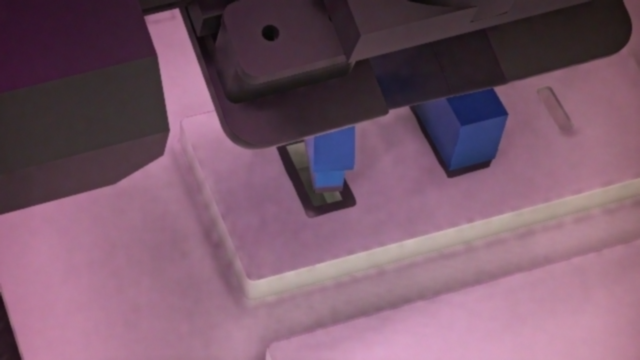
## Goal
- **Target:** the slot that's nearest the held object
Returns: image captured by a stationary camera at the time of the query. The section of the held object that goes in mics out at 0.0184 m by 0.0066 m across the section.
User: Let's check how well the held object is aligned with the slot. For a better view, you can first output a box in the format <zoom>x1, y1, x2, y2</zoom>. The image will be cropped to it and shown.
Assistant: <zoom>250, 110, 370, 230</zoom>
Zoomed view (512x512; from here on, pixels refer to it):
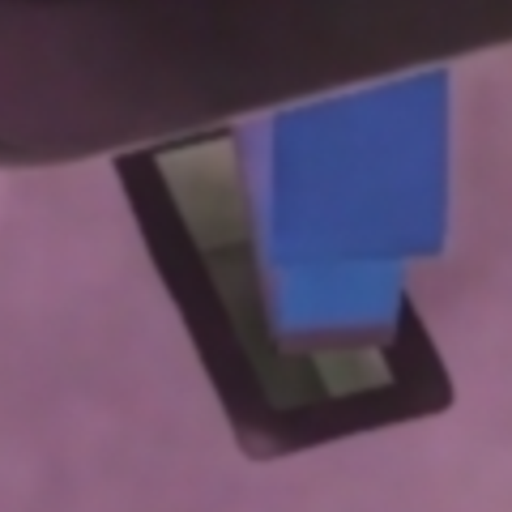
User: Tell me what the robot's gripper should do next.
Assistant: Roll the held object 12° counterclockwise, as seen from its upper end. Shift the held object 1.5 mm left and 2.2 mm closer to the camera. Then slide it straight in.
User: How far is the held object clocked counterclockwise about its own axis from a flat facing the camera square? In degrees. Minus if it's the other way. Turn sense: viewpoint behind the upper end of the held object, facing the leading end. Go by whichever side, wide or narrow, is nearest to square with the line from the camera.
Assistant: 15
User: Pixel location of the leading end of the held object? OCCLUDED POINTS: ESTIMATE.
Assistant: (306, 217)
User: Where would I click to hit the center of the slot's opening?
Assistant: (273, 262)
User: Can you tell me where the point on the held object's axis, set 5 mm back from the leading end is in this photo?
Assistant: (314, 160)
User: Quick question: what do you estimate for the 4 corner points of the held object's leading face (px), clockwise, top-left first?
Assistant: (222, 92), (338, 84), (393, 346), (273, 355)
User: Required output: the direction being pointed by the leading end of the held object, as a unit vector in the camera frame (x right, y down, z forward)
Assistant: [-0.09, 0.61, 0.79]
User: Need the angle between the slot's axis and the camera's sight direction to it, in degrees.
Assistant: 39°
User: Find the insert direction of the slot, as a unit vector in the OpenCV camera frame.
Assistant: [-0.09, 0.61, 0.79]
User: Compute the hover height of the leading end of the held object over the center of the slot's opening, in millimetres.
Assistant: 1.5 mm
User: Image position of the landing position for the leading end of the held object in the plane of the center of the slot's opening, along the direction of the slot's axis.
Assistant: (304, 234)
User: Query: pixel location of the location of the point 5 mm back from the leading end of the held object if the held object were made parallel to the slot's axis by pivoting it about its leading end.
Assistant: (315, 160)
